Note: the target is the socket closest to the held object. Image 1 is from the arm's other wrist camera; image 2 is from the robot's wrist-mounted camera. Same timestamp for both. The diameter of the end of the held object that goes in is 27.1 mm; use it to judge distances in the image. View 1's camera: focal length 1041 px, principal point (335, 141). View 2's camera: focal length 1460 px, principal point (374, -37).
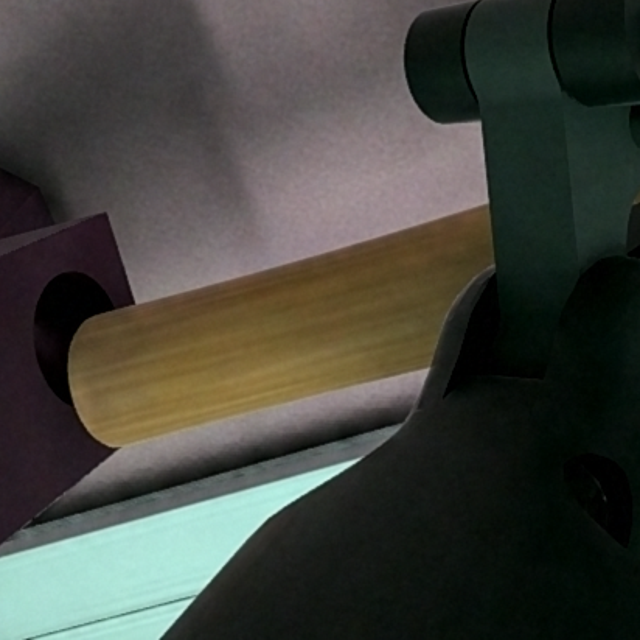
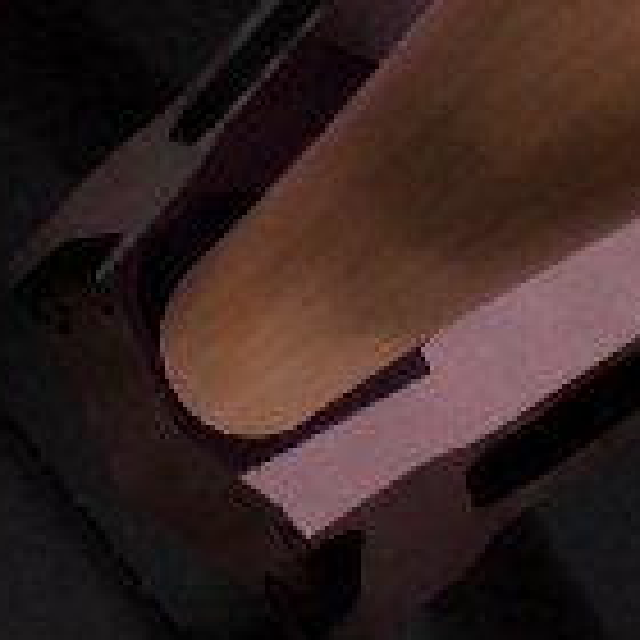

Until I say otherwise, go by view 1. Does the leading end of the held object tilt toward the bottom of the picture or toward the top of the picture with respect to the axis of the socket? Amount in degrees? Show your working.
Leading end at (102, 382)
50 mm back along its center line: (324, 322)
If it were straight, that would be at (317, 342)
The difference has a component of 17.7 px toward the top of the picture
At about 5.37 px/mm, that's 17.7 / 5.37 = 3.3 mm
Its tail end leans asin(3.3 / 50) = 4° that way, so its leading end points toward the bottom of the picture
Answer: Down, 4°
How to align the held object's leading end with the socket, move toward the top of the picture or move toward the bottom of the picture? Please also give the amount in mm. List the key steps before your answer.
Leading end at (102, 382), socket at (80, 338)
Gap along the axis ≈ 4.3 mm
Pushed straight in, it lands at (86, 385)
Its miss has a component of 47.0 px toward the bottom of the picture
Scale that way ≈ 4.89 px/mm
Offset = 47.0 / 4.89 = 9.6 mm
Answer: Up, 9.6 mm
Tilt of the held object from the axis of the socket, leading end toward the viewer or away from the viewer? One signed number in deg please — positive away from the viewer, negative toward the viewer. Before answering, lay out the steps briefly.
If it were straight, the held object would be seen about 52° from end-on
It's seen about 58° from end-on
Its tail end leans 58 - 52 = 6° away from the viewer, so its leading end points toward the viewer
Answer: -6
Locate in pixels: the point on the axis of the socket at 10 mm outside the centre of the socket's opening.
(119, 330)
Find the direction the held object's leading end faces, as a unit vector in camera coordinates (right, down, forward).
[-0.91, 0.29, 0.28]
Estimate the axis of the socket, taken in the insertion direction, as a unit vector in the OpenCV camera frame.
[-0.89, 0.24, 0.39]
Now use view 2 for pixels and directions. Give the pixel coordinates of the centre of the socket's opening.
(231, 283)
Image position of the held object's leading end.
(248, 343)
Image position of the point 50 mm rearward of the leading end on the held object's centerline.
(368, 244)
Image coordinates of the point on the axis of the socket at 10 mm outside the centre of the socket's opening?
(244, 270)
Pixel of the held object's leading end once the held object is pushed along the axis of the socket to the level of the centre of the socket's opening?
(242, 347)
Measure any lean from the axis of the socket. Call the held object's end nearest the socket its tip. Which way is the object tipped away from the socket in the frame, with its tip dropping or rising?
dropping
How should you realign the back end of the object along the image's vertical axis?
Tilt it down
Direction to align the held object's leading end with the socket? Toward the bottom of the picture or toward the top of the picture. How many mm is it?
Up, 9.4 mm
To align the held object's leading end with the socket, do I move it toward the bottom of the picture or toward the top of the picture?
Up
